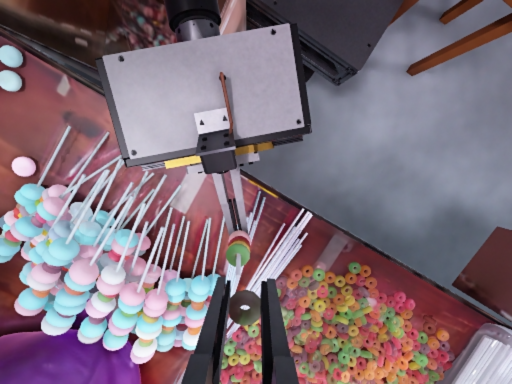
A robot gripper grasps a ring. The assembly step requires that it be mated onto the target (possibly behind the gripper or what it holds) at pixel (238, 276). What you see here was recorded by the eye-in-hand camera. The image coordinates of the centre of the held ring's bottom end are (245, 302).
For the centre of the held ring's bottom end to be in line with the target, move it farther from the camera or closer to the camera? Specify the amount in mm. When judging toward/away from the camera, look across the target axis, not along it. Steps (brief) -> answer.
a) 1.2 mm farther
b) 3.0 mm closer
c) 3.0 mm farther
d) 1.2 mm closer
Leading end at (245, 302), target at (238, 276)
Gap along the axis ≈ 22.6 mm
Pushed straight on, it lands at (244, 281)
Its miss has a component of 4.5 px farther from the camera
Scale that way ≈ 1.49 px/mm
Offset = 4.5 / 1.49 = 3.0 mm
Answer: b
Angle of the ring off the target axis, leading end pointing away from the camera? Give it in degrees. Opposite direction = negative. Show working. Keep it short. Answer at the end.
Leading end at (245, 302)
10 mm back along its center line: (244, 315)
If it were straight, that would be at (245, 315)
The difference has a component of 0.4 px farther from the camera
At about 1.83 px/mm, that's 0.4 / 1.83 = 0.2 mm
Its back end leans asin(0.2 / 10) = 1° that way, so its leading end points closer to the camera
Answer: -1
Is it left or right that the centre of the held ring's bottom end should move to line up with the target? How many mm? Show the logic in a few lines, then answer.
Leading end at (245, 302), target at (238, 276)
Gap along the axis ≈ 22.6 mm
Pushed straight on, it lands at (244, 281)
Its miss has a component of 6.2 px right
Scale that way ≈ 1.6 px/mm
Offset = 6.2 / 1.6 = 3.9 mm
Answer: 3.9 mm left
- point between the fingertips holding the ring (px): (245, 289)
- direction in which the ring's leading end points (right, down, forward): [-0.01, -0.18, 0.98]
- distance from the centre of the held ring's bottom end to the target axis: 4.9 mm
